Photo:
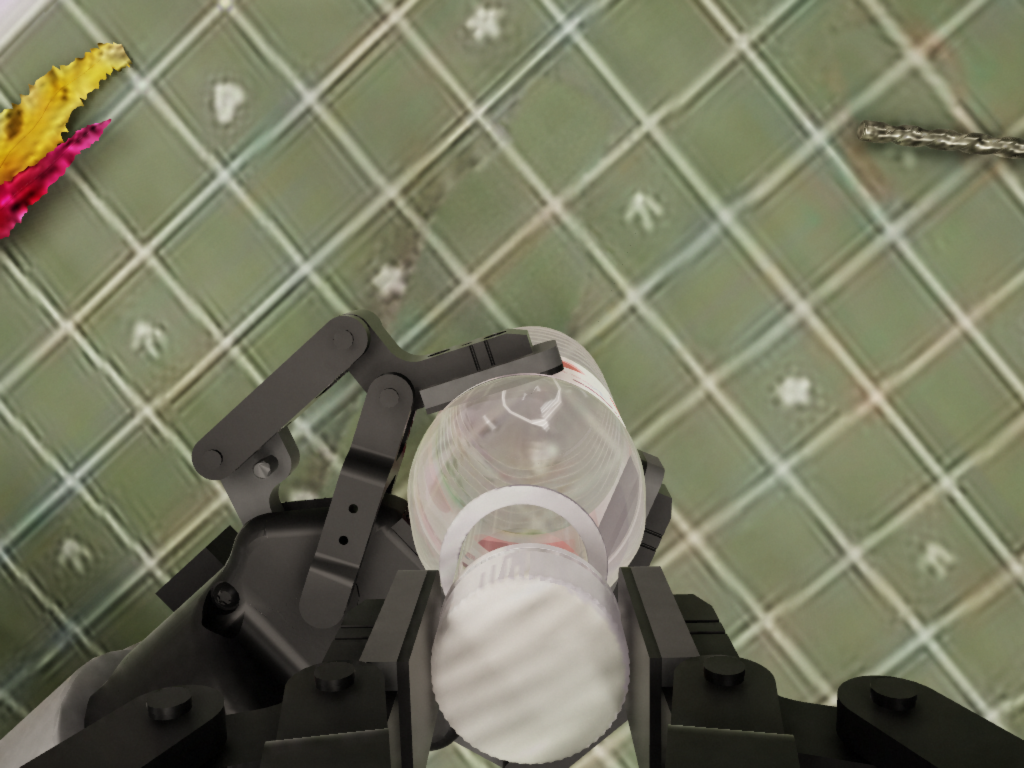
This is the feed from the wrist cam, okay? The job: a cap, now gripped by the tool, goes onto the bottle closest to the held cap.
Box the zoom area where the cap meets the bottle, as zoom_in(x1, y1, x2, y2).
zoom_in(320, 358, 730, 768)
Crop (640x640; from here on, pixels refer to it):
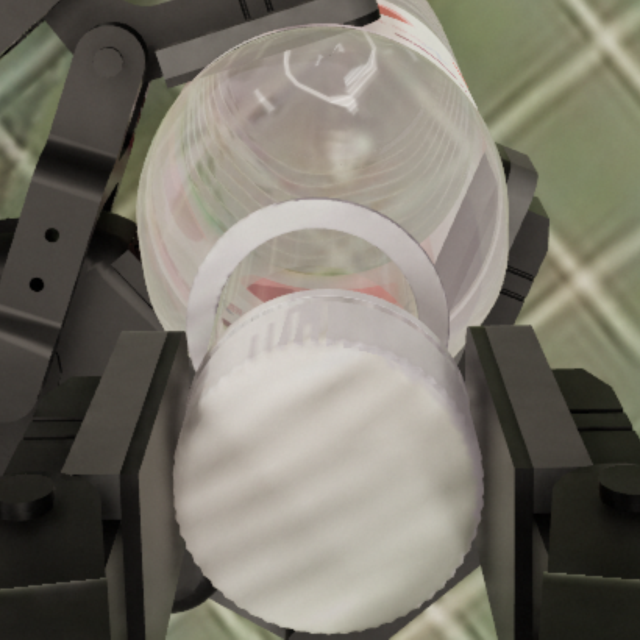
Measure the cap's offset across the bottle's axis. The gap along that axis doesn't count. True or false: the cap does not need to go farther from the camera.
True
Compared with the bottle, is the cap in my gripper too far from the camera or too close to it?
It's too far from the camera.
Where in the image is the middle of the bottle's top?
[317, 327]
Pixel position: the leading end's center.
[328, 425]
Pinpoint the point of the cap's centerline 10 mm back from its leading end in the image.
[327, 466]
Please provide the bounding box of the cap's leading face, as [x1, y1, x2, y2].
[186, 288, 471, 558]
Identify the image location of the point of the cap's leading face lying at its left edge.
[185, 420]
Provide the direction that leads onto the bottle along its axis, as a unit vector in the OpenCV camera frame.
[0.03, -0.15, 0.99]
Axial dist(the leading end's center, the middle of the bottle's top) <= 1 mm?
No
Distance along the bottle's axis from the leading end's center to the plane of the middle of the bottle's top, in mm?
23.9 mm
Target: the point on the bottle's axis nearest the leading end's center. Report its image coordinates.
[314, 404]
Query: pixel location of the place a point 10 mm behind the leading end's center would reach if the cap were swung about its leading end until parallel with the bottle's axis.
[327, 466]
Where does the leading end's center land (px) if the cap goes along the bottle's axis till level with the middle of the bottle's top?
[329, 346]
